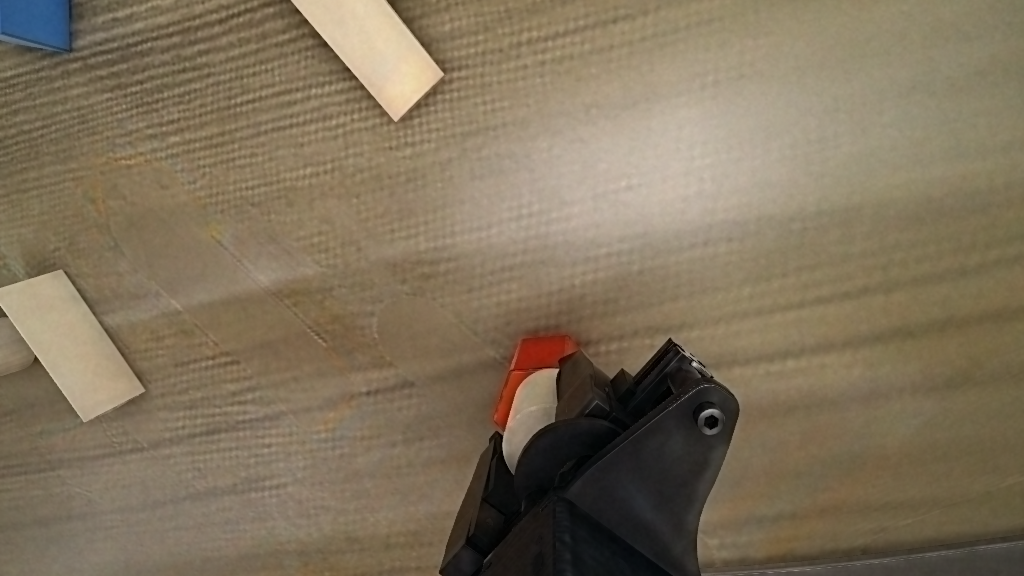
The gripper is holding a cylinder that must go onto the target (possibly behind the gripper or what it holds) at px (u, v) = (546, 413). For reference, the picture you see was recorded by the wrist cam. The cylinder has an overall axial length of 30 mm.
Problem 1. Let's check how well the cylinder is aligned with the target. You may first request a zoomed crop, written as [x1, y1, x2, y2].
[420, 280, 670, 530]
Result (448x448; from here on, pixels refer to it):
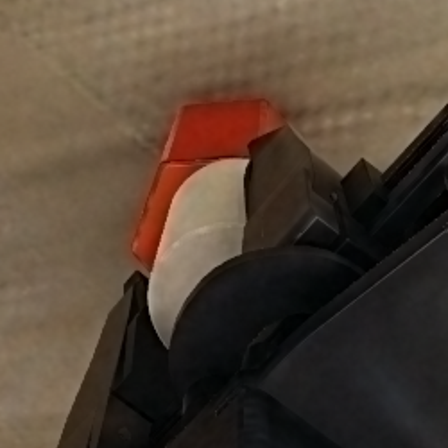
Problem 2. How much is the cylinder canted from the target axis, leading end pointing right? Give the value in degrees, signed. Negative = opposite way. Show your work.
Leading end at (240, 227)
10 mm back along its center line: (239, 250)
If it were straight, that would be at (238, 250)
The difference has a component of 0.4 px right
At about 5.35 px/mm, that's 0.4 / 5.35 = 0.1 mm
Its tail end leans asin(0.1 / 10) = 1° that way, so its leading end points left
Final answer: -1
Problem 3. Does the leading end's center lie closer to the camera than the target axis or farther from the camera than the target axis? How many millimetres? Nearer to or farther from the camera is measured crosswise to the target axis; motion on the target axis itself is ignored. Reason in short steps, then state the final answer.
Leading end at (240, 227), target at (227, 239)
Gap along the axis ≈ 10.2 mm
Pushed straight on, it lands at (242, 206)
Its miss has a component of 35.4 px closer to the camera
Scale that way ≈ 4.39 px/mm
Offset = 35.4 / 4.39 = 8.1 mm
Final answer: 8.1 mm closer
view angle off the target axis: 26 degrees
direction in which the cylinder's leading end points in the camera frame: [0.12, -0.20, 0.97]
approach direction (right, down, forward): [0.13, -0.20, 0.97]
